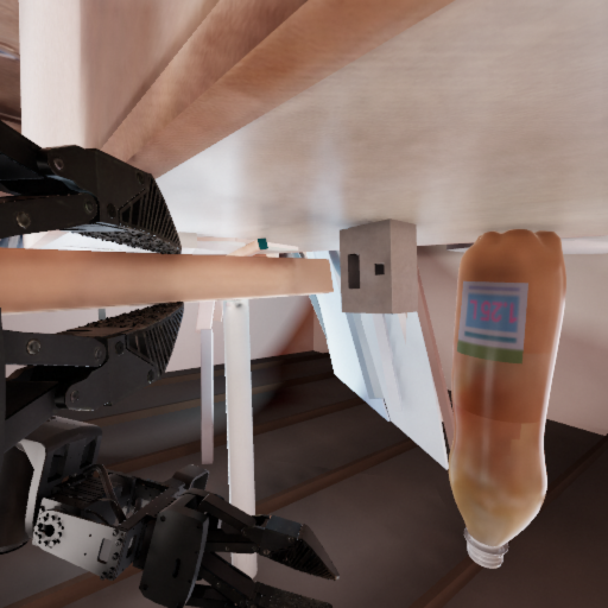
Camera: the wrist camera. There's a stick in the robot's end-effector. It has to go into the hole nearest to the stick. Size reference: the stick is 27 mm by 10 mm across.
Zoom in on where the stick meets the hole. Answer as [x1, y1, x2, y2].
[190, 230, 380, 420]
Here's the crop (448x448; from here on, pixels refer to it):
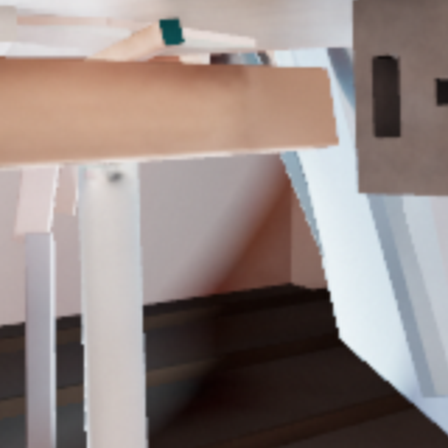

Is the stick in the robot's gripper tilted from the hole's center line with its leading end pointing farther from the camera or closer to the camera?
farther

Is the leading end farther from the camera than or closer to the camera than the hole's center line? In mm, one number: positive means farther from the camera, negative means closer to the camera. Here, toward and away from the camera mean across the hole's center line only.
-0.5

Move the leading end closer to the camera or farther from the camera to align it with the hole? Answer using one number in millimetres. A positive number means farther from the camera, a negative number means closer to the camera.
+0.5

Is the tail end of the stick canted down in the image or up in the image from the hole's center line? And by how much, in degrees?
1° down

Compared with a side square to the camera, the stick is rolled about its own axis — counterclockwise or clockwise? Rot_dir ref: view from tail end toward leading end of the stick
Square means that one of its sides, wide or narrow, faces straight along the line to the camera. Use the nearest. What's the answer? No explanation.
counterclockwise

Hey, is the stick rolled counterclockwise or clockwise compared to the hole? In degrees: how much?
7° counterclockwise

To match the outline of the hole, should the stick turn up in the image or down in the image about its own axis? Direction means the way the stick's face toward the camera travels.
down

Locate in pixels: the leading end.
(323, 108)

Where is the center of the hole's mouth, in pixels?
(386, 96)

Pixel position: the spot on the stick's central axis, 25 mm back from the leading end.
(271, 109)

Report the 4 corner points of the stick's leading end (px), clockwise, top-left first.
(307, 73), (328, 67), (339, 145), (317, 149)

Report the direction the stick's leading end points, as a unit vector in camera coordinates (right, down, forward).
[0.71, -0.07, 0.70]

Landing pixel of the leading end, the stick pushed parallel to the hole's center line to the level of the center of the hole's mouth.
(386, 109)
